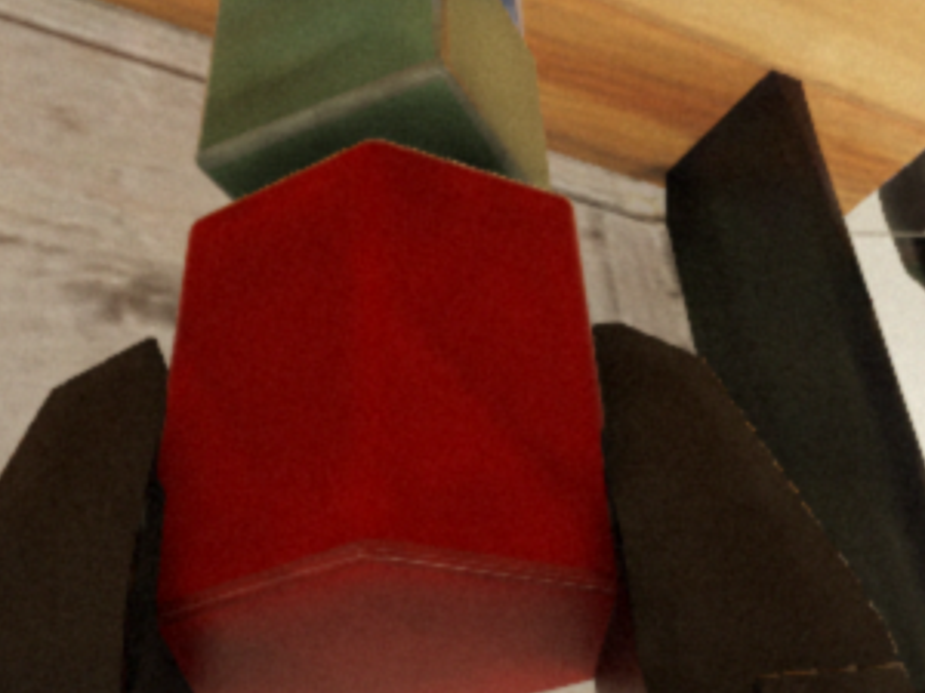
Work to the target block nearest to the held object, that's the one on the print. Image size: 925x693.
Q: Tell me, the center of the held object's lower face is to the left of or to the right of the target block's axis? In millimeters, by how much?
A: Right, 0.4 mm

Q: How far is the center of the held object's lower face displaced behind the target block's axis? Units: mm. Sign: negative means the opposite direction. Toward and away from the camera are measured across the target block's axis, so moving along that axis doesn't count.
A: 2.8

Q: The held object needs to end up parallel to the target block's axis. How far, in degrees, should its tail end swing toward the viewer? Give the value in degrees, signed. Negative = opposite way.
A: 1

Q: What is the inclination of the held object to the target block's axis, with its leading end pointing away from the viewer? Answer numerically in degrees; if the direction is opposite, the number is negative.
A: -1

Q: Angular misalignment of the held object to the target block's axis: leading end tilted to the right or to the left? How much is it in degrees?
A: 0°
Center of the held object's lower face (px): (389, 270)
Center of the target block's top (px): (383, 200)
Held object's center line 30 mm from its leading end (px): (401, 546)
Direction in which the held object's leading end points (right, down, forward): [-0.07, -0.76, 0.65]
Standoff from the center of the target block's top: 7.5 mm
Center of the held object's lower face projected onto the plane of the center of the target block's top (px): (387, 216)
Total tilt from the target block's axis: 1°
